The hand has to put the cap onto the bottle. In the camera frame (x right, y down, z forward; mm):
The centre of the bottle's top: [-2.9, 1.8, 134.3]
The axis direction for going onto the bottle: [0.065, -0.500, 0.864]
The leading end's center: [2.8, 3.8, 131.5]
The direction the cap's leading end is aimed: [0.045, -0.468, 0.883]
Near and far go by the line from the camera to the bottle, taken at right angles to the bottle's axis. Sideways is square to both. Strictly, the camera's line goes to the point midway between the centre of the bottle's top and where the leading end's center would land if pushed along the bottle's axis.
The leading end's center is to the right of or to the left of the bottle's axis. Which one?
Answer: right

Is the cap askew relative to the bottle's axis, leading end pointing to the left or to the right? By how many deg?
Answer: left, 1°

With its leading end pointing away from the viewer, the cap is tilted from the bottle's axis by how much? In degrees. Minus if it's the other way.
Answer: +2
